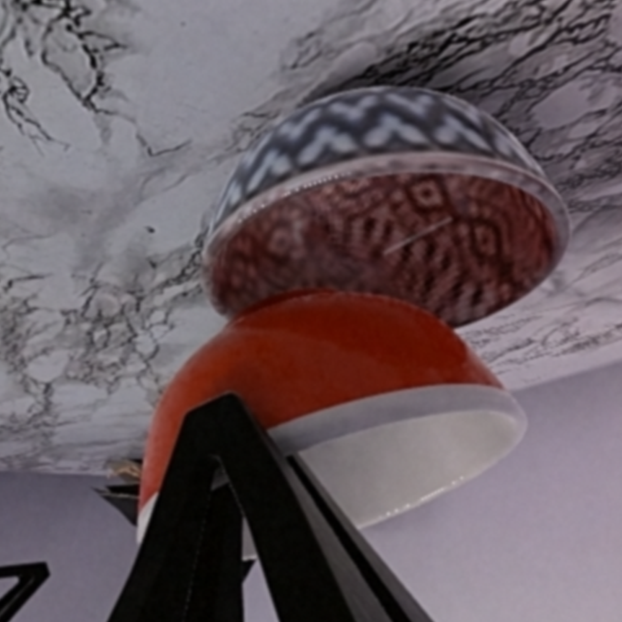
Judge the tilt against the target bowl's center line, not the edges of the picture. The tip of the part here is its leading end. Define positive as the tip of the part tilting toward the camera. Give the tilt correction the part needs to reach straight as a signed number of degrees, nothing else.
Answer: 6.7
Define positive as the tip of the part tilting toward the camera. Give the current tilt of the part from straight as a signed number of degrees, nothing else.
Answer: -6.7
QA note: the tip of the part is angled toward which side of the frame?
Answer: Left
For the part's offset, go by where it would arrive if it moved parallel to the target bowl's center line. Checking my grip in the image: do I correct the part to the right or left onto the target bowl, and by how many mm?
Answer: Right, 34 mm
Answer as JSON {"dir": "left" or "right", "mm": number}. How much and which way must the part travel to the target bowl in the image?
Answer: {"dir": "right", "mm": 34}
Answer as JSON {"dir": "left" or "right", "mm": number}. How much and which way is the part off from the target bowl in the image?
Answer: {"dir": "left", "mm": 34}
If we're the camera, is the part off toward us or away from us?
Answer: away from us
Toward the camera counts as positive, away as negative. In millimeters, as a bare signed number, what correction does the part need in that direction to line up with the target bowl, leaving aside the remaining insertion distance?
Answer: 17
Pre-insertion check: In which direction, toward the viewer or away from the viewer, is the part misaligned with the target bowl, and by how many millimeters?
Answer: Away from the viewer, 17 mm
